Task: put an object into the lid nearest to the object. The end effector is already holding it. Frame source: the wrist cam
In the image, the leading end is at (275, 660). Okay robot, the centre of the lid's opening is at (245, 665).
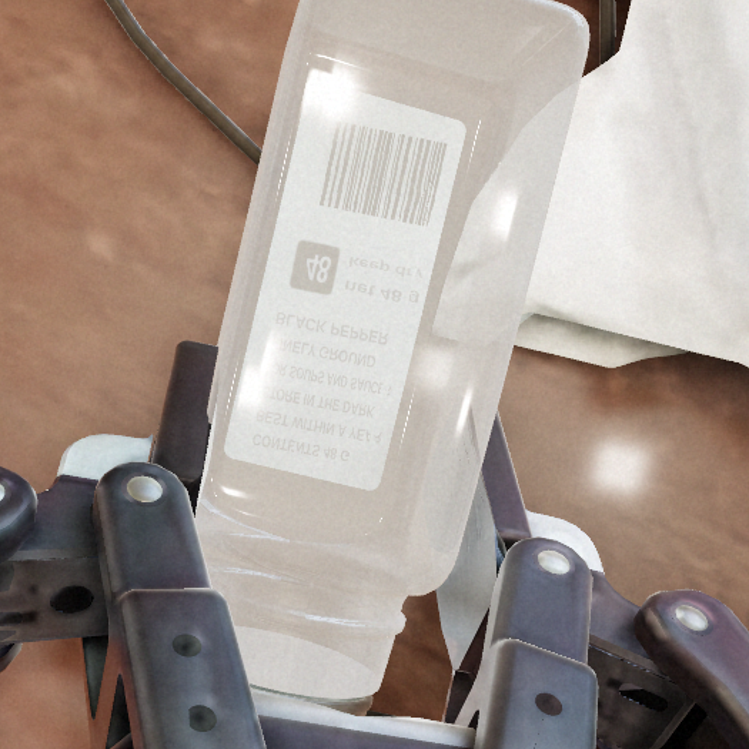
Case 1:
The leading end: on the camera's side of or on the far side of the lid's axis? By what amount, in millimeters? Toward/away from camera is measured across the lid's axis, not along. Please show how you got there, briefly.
Leading end at (275, 660), lid at (245, 665)
Gap along the axis ≈ 2.5 mm
Pushed straight in, it lands at (272, 674)
Its miss has a component of 2.9 px towards the camera
Scale that way ≈ 0.88 px/mm
Offset = 2.9 / 0.88 = 3.3 mm
Answer: Camera's side, 3.3 mm
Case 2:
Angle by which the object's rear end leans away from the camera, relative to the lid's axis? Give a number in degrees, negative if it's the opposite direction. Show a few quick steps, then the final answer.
Leading end at (275, 660)
50 mm back along its center line: (346, 369)
If it were straight, that would be at (346, 373)
The difference has a component of 5.1 px towards the camera
At about 0.93 px/mm, that's 5.1 / 0.93 = 5.5 mm
Its rear end leans asin(5.5 / 50) = 6° that way, so its leading end points away from the camera
Answer: -6
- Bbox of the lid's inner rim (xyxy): [126, 633, 364, 701]
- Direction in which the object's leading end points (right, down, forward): [-0.23, 0.97, 0.09]
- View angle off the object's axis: 76°
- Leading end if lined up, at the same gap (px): (249, 651)
